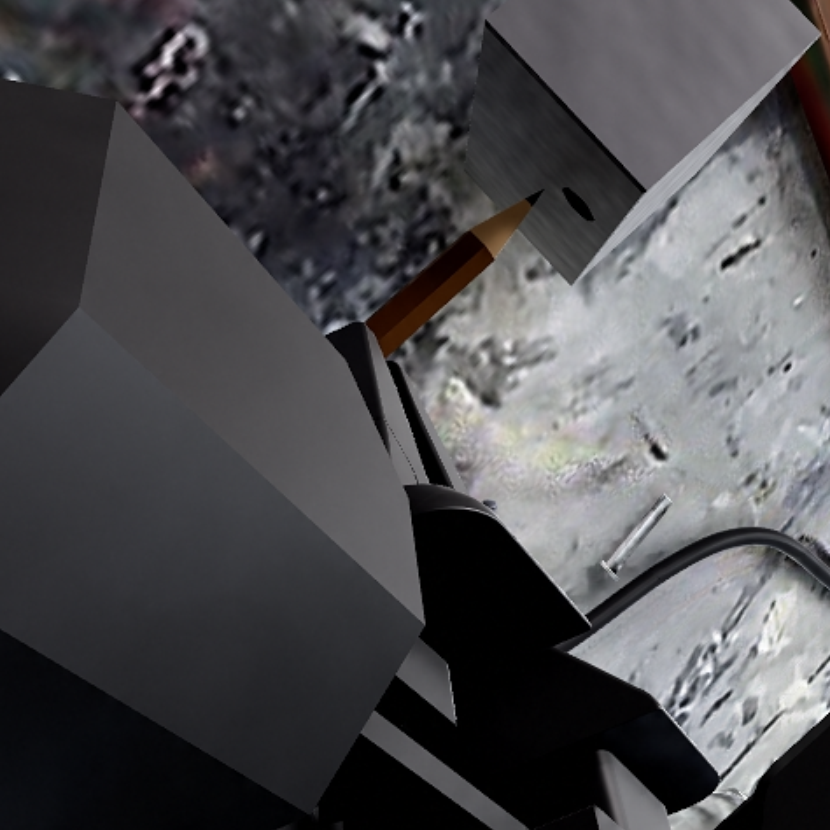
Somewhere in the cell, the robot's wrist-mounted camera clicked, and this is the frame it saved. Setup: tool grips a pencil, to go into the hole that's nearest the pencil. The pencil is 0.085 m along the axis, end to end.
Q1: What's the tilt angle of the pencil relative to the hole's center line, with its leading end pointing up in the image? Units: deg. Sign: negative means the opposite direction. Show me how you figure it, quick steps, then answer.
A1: Leading end at (545, 188)
30 mm back along its center line: (414, 305)
If it were straight, that would be at (413, 304)
The difference has a component of 1.1 px down in the image
At about 6.04 px/mm, that's 1.1 / 6.04 = 0.2 mm
Its rear end leans asin(0.2 / 30) = 0° that way
Answer: 0
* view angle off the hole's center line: 74°
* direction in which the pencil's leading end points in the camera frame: [0.73, -0.66, 0.19]
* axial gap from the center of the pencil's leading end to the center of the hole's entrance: 1.7 mm
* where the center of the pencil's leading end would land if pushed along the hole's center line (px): (552, 181)
